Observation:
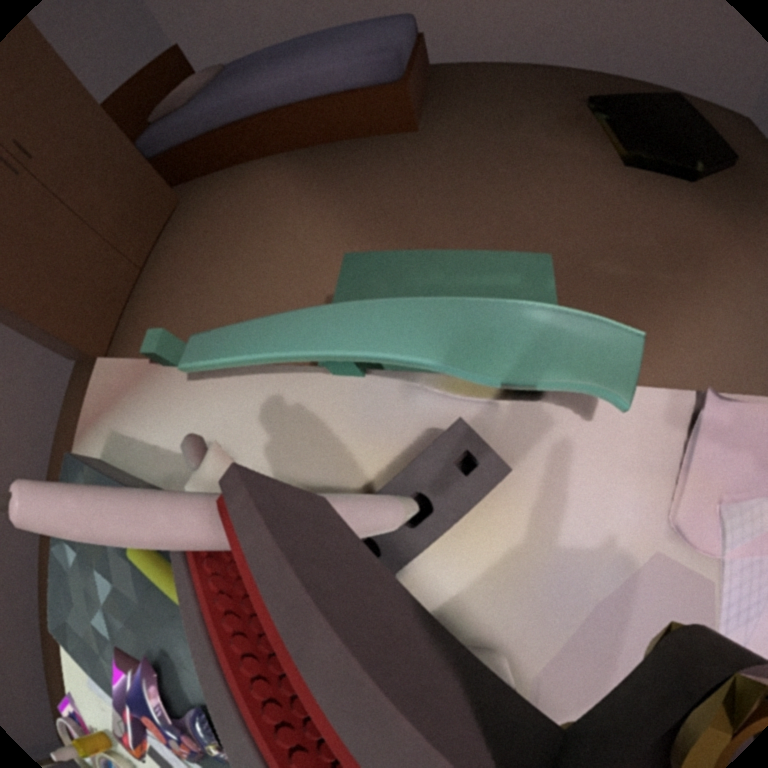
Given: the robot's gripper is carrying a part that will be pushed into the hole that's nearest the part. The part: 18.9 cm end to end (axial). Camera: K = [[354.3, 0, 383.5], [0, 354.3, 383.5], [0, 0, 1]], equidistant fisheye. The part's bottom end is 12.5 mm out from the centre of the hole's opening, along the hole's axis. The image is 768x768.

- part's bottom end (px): (409, 510)
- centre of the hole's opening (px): (414, 510)
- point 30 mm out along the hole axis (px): (403, 510)
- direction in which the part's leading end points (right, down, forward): [0.40, 0.29, 0.87]
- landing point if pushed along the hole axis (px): (413, 510)
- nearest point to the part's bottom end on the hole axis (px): (410, 510)
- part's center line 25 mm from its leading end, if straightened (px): (398, 511)

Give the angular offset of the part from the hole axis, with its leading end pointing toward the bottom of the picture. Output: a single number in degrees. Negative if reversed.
-2

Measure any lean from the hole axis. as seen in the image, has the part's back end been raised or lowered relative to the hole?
it's been lowered.

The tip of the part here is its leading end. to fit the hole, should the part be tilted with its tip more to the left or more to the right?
left

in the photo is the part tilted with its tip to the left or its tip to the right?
right
